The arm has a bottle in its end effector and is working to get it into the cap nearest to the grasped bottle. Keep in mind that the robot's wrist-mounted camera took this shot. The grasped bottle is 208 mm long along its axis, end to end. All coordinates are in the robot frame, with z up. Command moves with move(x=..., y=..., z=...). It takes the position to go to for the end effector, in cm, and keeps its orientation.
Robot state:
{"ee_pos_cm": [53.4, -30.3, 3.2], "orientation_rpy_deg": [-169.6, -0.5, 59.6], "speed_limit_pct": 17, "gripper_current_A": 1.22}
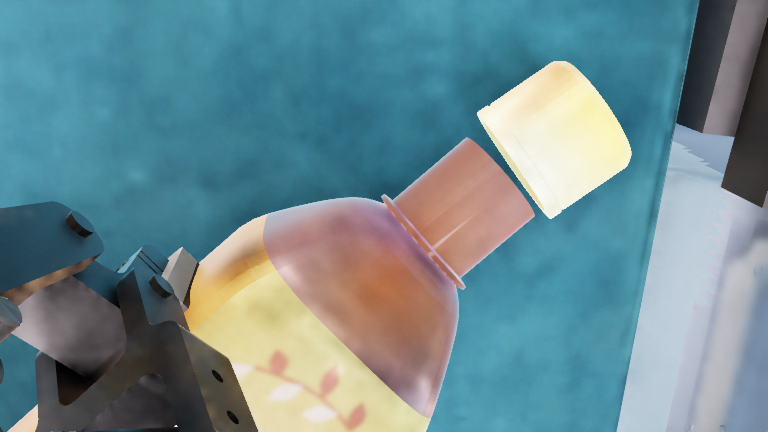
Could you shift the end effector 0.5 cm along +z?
move(x=53.4, y=-30.3, z=3.7)
